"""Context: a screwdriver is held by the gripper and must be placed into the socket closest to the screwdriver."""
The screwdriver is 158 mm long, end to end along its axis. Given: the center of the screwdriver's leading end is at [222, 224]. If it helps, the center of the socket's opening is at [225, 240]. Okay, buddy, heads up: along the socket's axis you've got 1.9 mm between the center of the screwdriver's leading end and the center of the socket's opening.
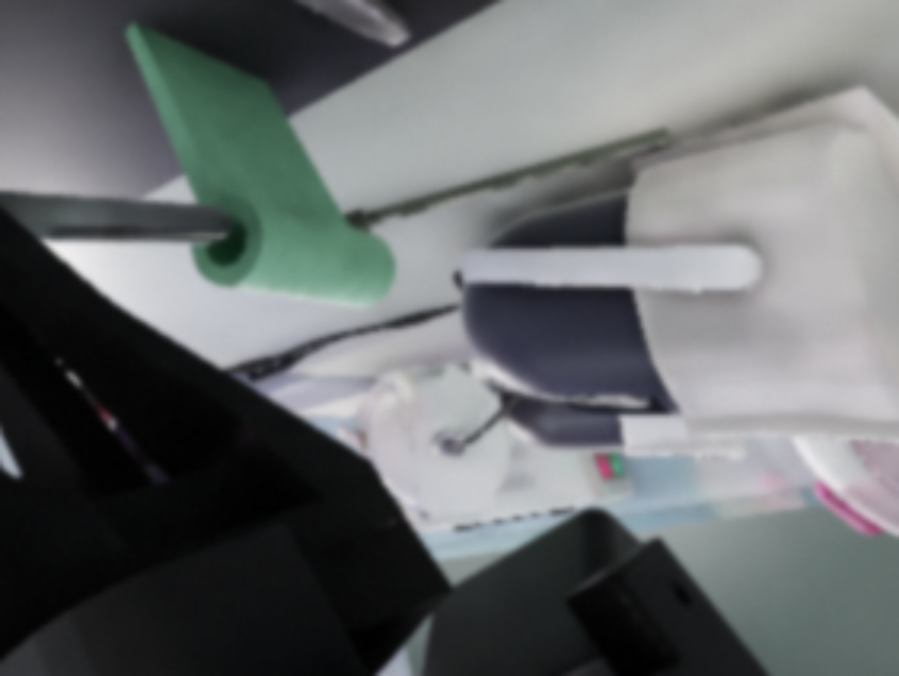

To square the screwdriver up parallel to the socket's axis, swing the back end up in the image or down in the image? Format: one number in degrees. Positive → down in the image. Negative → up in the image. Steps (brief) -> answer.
Leading end at [222, 224]
50 mm back along its center line: [42, 217]
If it were straight, that would be at [43, 182]
The difference has a component of 34.3 px down in the image
At about 5.73 px/mm, that's 34.3 / 5.73 = 6.0 mm
Its back end leans asin(6.0 / 50) = 7° that way, so its leading end points up in the image
Answer: -7
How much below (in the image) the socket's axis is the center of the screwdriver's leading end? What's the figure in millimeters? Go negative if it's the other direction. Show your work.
Leading end at [222, 224], socket at [225, 240]
Gap along the axis ≈ 1.9 mm
Pushed straight in, it lands at [227, 226]
Its miss has a component of 14.4 px up in the image
Scale that way ≈ 4.57 px/mm
Offset = 14.4 / 4.57 = 3.2 mm
Answer: -3.2
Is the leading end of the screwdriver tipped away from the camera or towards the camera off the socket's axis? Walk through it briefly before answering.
If it were straight, the screwdriver would be seen about 40° from end-on
It's seen about 39° from end-on
Its back end leans 40 - 39 = 1° towards the camera, so its leading end points away from the camera
Answer: away
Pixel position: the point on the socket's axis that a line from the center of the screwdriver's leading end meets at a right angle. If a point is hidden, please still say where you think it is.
[220, 239]
